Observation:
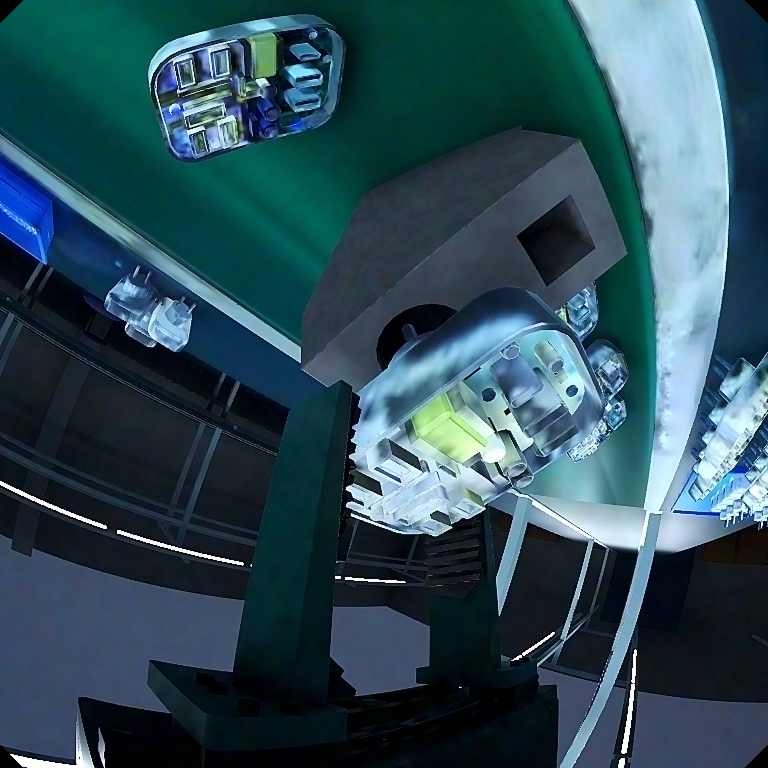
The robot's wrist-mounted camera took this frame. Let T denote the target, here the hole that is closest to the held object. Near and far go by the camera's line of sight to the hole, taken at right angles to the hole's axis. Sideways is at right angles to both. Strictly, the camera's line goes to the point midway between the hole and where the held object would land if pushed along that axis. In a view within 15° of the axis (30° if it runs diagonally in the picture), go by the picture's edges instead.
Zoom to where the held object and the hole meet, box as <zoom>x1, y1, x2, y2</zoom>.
<zoom>270, 250, 560, 540</zoom>
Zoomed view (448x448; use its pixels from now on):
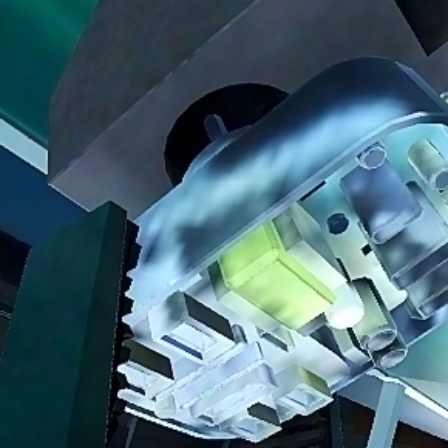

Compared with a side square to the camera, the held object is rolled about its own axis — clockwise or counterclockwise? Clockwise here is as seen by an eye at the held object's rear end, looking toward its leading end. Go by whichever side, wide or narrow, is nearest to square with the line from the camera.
Counterclockwise

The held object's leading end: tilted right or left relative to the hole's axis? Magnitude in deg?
0 degrees

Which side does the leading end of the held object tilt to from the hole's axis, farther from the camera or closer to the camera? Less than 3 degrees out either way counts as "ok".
ok

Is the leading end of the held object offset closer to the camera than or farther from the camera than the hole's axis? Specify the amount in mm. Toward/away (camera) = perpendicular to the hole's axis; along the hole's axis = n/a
Closer, 4.3 mm

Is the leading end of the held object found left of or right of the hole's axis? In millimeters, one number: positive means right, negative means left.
-0.2

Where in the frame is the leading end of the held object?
x=234, y=141

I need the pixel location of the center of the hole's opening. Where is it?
x=239, y=150

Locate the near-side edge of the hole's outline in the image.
x=212, y=90

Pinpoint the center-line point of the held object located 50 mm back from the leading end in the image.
x=298, y=286

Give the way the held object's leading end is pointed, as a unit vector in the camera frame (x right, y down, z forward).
[-0.17, -0.64, 0.75]

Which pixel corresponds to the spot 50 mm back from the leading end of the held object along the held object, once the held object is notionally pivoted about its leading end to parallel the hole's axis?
x=296, y=286

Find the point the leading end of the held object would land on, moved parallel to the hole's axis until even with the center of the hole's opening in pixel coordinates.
x=233, y=138
